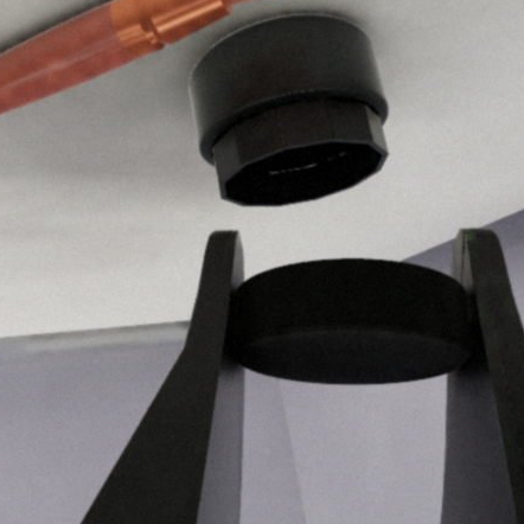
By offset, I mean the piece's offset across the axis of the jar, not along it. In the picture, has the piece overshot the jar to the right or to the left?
It has overshot to the right.
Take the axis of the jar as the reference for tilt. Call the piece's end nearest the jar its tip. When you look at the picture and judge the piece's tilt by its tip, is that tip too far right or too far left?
The tip is too far right.
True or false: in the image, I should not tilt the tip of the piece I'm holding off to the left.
False
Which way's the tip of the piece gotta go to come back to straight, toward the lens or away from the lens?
Toward
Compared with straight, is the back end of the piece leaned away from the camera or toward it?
Toward the camera
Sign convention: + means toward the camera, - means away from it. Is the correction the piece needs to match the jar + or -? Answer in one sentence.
The correction is -.
